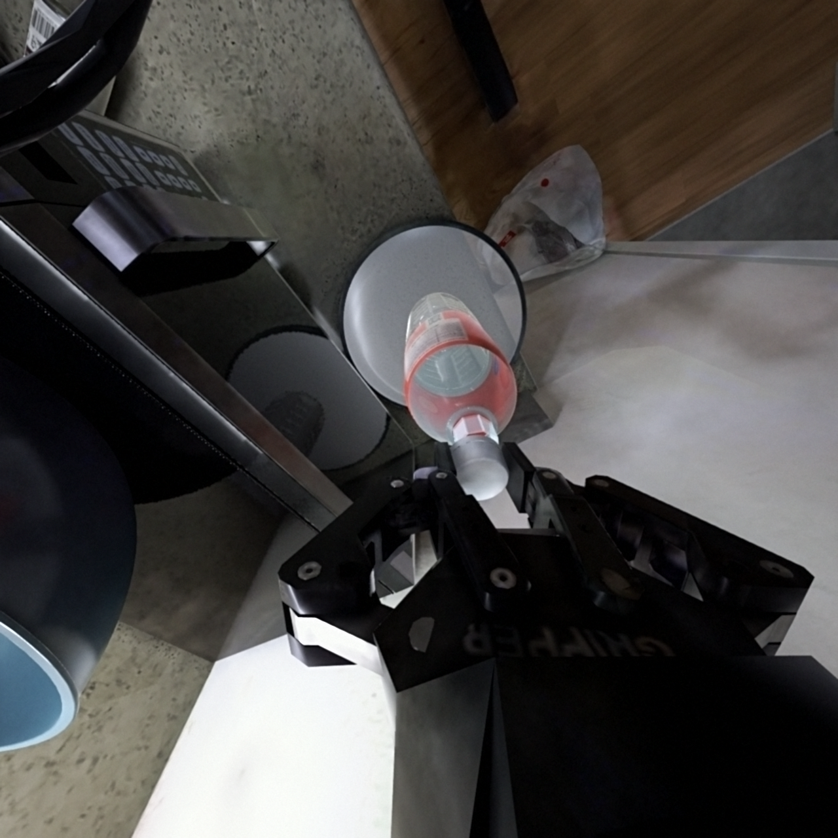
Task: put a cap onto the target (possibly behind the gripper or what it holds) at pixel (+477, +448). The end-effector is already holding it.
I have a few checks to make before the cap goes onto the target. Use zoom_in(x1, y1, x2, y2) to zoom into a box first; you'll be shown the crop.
zoom_in(420, 420, 520, 520)
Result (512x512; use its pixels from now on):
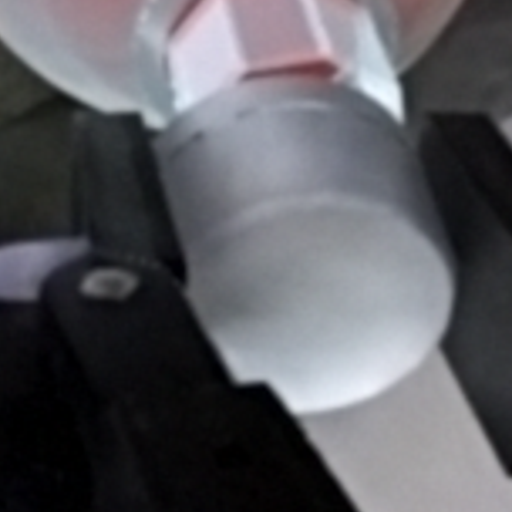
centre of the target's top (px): x=294, y=144
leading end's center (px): x=274, y=186
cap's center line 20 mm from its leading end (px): x=309, y=315
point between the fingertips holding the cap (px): x=273, y=193
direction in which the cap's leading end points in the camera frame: [-0.02, -0.54, 0.84]
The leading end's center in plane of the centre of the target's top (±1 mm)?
no
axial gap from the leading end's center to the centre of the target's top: 3 mm
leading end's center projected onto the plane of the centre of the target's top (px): x=269, y=167
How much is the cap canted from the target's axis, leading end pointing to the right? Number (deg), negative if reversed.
0
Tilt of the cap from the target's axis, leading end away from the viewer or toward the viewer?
toward
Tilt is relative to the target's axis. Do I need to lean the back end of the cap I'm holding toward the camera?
Yes.
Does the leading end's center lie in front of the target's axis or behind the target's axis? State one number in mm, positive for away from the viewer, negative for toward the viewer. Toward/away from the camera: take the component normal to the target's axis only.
2
